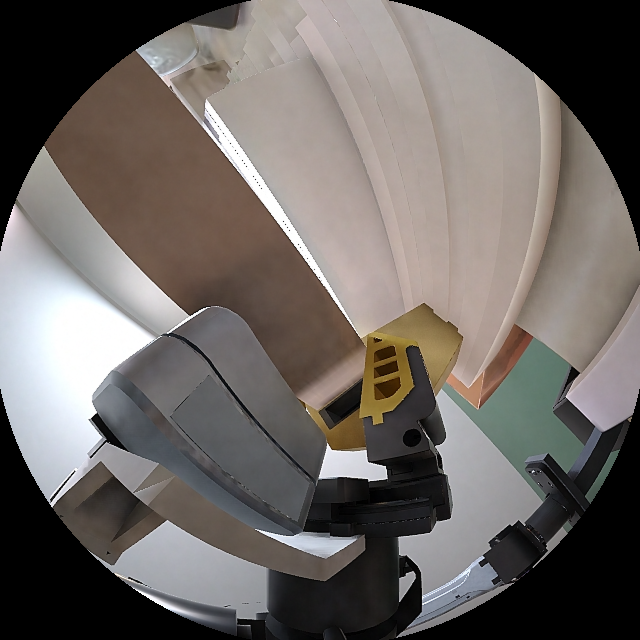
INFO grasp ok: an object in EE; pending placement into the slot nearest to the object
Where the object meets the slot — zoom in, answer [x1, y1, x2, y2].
[80, 70, 470, 460]
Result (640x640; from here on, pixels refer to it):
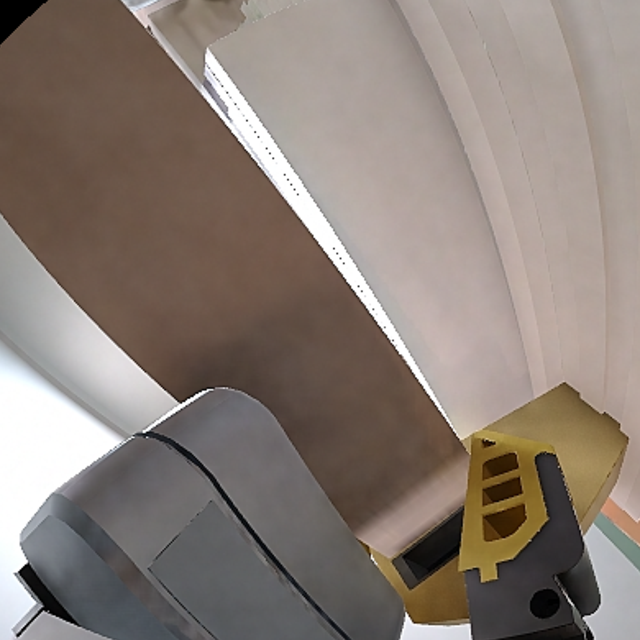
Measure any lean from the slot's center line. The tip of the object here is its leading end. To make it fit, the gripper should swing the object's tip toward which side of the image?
Left
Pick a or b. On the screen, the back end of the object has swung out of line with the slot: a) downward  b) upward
b
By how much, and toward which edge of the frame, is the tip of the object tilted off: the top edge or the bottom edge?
9° toward the bottom edge
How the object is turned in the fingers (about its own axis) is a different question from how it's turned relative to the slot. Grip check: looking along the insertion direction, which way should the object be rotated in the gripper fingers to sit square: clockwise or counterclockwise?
Clockwise
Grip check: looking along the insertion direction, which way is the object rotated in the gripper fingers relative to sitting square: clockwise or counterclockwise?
Counterclockwise
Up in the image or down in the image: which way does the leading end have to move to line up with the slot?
down
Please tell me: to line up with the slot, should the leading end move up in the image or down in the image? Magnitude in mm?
down, 5.0 mm
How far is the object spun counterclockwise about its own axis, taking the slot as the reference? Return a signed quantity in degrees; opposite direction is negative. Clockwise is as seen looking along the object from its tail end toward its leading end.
-2
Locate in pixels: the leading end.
(432, 511)
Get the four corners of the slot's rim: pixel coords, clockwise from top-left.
(401, 556), (490, 485), (510, 507), (418, 581)
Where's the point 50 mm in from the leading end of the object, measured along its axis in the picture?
(361, 442)
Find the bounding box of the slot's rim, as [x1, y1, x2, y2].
[401, 485, 510, 581]
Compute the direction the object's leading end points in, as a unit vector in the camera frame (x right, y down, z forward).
[0.51, 0.61, 0.61]
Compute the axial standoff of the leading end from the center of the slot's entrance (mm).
18.4 mm
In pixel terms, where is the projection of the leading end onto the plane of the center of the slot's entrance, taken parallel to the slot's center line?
(445, 524)
